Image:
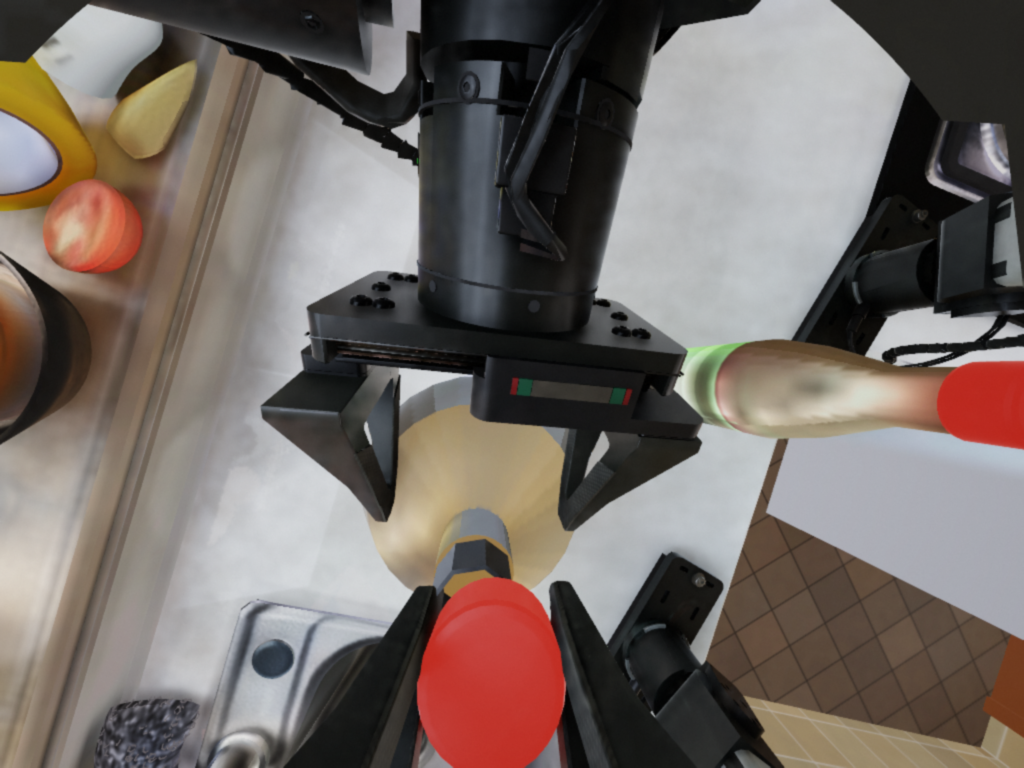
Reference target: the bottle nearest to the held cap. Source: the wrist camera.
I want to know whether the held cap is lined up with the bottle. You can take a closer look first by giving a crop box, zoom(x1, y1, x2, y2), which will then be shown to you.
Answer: zoom(350, 478, 640, 768)
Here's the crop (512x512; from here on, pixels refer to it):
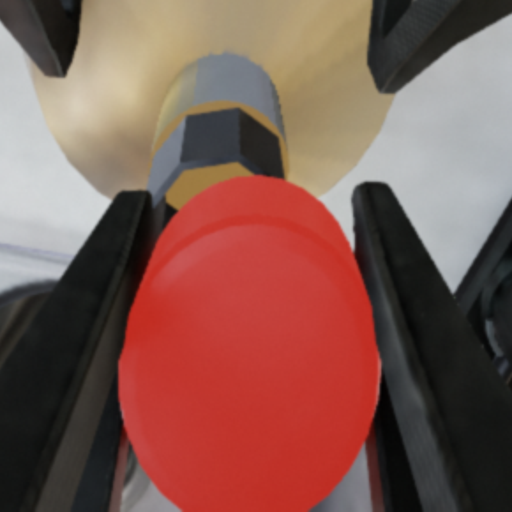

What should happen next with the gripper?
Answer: Tilt the held cap's back end 3 degrees right and 16 degrees away from the camera, pivoting on its leading end. Move the held cap 5.4 mm left. Then slide it straight on.
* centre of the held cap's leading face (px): [252, 288]
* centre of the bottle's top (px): [218, 228]
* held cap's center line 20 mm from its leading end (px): [250, 372]
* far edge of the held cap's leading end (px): [253, 414]
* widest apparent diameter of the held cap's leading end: 241 px
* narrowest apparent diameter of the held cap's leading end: 208 px
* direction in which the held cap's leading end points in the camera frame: [-0.04, 0.24, 0.97]
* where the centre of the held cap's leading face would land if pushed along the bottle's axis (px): [249, 228]
